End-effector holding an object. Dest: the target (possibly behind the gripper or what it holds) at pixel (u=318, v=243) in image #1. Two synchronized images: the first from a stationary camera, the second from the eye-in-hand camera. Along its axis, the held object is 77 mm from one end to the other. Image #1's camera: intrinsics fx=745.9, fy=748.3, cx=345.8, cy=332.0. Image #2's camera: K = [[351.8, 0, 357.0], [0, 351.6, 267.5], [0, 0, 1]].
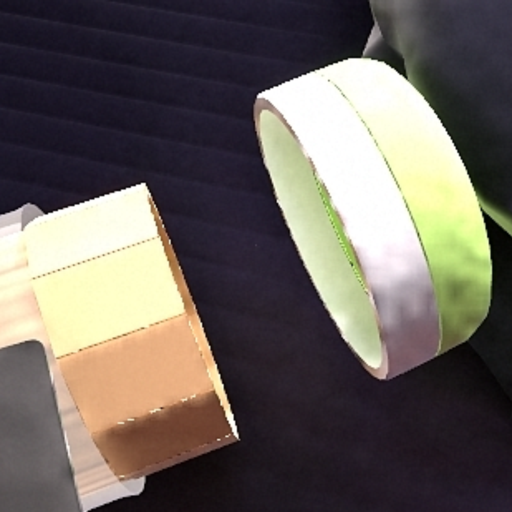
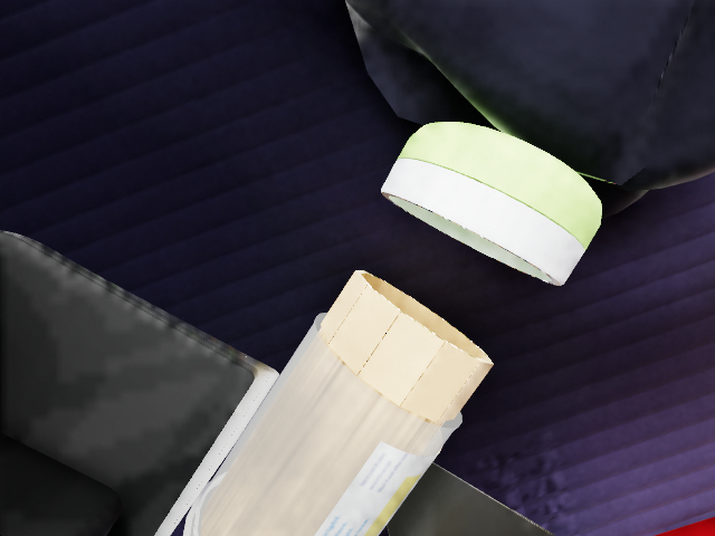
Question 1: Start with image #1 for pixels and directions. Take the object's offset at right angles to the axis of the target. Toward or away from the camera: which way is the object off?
Away from the camera
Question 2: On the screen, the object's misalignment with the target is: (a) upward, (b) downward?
(b) downward
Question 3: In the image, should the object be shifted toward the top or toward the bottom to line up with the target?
Toward the top
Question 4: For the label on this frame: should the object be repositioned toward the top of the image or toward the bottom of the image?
Top
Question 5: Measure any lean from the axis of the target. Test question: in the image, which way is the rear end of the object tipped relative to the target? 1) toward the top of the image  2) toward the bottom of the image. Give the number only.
1
